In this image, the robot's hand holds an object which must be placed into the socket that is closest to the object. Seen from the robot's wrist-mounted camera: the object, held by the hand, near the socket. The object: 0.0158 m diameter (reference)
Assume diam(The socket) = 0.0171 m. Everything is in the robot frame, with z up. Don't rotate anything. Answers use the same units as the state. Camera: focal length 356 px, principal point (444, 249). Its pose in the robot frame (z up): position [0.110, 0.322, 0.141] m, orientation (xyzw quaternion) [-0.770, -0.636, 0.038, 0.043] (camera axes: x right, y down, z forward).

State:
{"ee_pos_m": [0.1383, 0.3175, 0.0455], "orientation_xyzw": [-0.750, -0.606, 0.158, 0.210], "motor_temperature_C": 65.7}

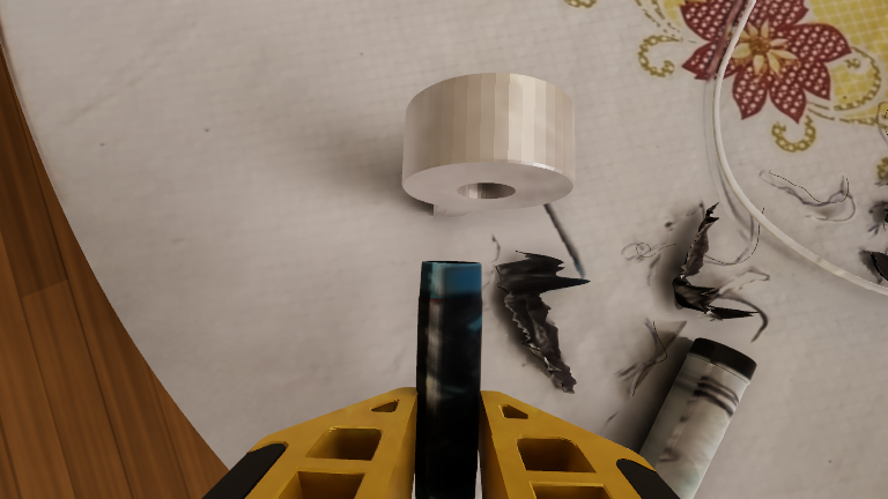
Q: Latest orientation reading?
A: [-0.750, -0.606, 0.158, 0.210]
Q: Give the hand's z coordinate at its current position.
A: 0.0455
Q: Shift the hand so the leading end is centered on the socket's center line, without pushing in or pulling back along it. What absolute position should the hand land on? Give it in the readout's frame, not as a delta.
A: [0.1404, 0.3267, 0.0312]
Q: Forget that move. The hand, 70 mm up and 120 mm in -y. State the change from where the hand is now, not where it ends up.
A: [0.0000, -0.1200, 0.0700]
